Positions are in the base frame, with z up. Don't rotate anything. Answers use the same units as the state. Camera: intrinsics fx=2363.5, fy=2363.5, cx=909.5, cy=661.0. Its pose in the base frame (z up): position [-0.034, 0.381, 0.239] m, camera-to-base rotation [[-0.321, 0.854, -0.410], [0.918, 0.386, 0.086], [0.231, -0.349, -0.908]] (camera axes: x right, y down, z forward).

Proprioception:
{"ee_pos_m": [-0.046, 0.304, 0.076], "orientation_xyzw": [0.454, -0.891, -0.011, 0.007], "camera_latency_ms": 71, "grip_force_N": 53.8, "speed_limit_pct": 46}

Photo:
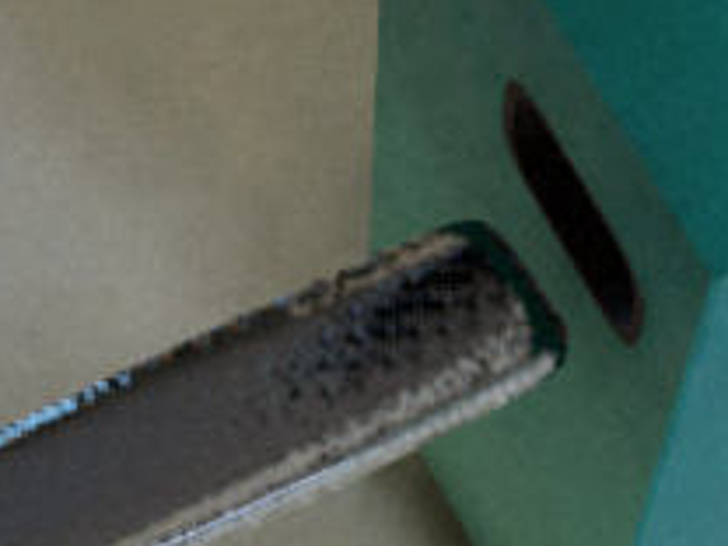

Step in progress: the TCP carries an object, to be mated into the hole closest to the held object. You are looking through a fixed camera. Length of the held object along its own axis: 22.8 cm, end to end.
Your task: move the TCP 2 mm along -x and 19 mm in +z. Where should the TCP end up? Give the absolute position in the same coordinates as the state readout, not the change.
[-0.048, 0.304, 0.095]
